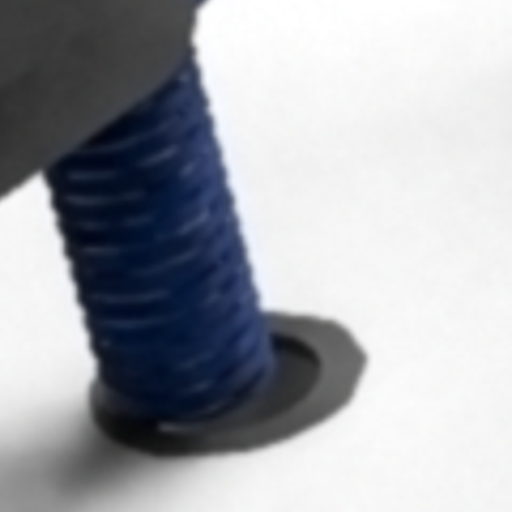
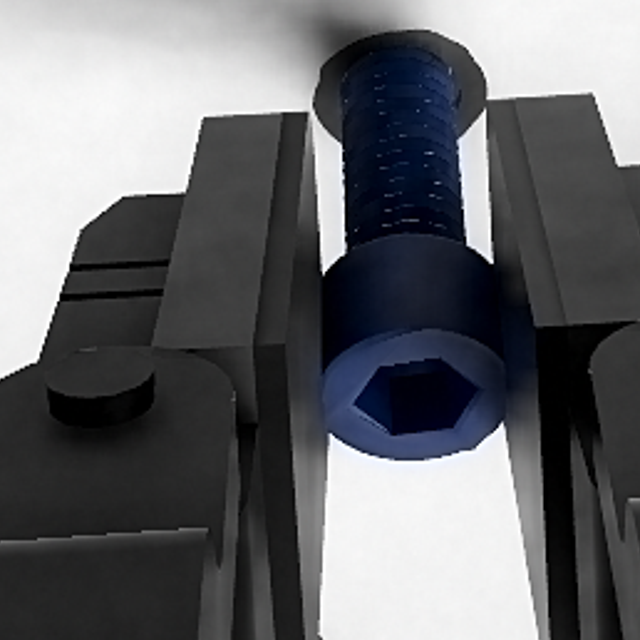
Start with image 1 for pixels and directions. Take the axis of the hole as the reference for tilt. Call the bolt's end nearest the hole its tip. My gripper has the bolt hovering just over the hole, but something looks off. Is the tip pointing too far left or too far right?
Too far right.

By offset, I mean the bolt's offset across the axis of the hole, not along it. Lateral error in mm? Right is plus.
-1.6 mm

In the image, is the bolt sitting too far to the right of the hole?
No
